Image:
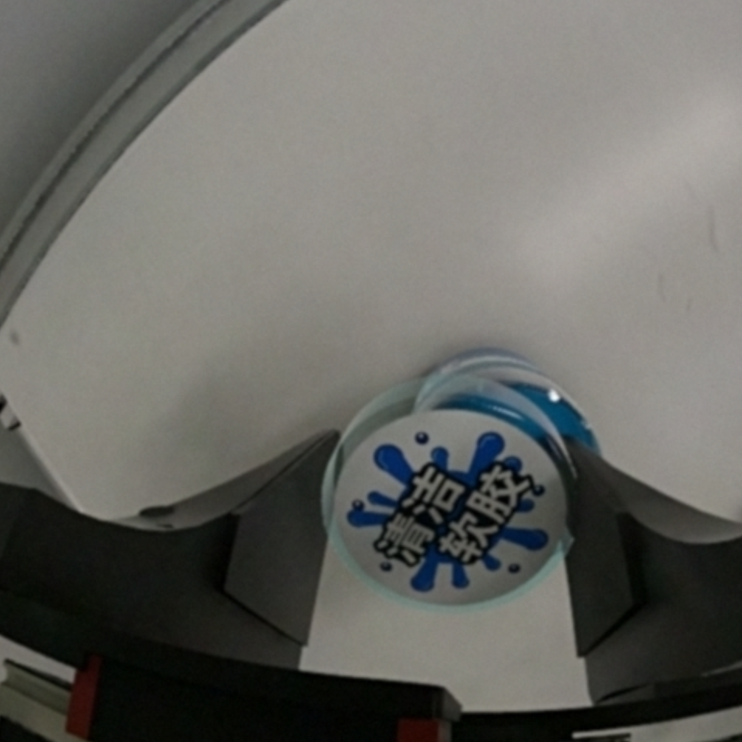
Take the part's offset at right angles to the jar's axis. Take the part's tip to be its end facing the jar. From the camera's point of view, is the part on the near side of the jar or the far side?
The near side.

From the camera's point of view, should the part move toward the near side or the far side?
Toward the far side.

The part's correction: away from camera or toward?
Away from the camera.

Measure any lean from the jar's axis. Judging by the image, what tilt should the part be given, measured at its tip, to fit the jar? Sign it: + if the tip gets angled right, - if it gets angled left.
-2°

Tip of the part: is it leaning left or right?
Right.

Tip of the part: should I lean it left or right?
Left.

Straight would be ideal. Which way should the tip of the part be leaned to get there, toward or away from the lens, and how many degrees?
Away from the lens, 5°

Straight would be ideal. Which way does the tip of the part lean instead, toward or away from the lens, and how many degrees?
Toward the lens, 5°

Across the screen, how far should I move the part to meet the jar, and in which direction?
15.3 mm to the right

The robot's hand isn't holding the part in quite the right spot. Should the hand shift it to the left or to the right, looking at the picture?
It should shift it to the right.
